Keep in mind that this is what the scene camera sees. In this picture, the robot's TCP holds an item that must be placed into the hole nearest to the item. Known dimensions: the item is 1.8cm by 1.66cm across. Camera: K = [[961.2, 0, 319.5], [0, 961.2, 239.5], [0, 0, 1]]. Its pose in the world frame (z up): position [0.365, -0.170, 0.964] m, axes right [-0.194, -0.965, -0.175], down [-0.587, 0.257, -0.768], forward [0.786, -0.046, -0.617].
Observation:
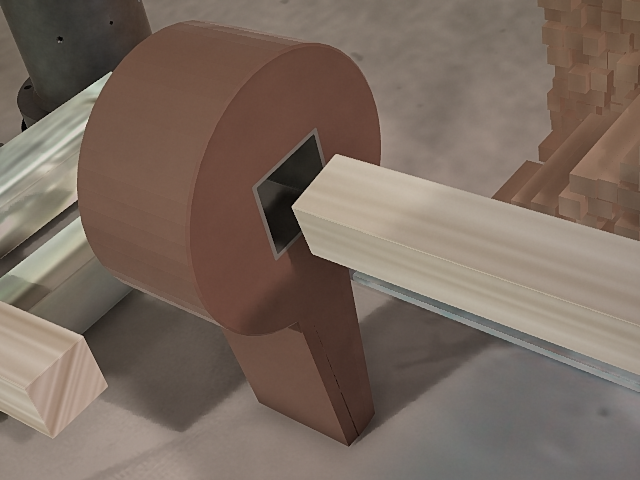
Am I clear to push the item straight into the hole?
No. Twist the item 7° clockwise, as seen from its tail end. Then push it straight in.

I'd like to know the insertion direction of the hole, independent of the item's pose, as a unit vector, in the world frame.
[0.75, 0.66, 0.00]

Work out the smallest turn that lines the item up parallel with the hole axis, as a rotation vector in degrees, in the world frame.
[0, 0, 0]

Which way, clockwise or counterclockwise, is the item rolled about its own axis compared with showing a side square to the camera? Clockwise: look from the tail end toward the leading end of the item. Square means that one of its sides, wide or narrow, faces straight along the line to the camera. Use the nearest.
Clockwise
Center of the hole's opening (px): [295, 194]
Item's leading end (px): [323, 204]
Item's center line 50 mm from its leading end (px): [515, 267]
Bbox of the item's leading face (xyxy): [290, 152, 353, 254]
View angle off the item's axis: 55°
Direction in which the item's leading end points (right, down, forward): [-0.78, -0.28, 0.56]
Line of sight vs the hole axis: 54°
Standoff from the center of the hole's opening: 8.3 mm
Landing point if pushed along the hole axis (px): [296, 195]
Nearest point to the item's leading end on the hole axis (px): [323, 203]
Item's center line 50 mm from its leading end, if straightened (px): [516, 265]
